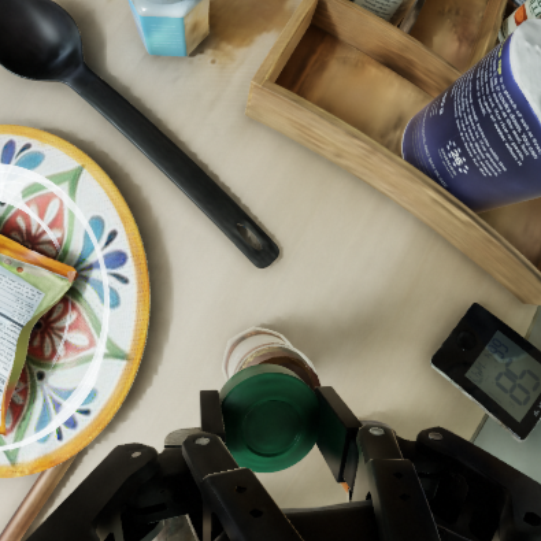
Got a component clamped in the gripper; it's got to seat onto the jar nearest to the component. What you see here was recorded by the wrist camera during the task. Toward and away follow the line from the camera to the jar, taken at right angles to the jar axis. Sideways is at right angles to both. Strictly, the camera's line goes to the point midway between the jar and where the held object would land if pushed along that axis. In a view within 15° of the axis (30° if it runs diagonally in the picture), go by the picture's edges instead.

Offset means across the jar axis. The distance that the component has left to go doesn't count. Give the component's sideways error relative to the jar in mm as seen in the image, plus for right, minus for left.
-9.2 mm

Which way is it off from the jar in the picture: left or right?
Left

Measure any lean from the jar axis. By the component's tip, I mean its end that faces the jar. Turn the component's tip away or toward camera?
away
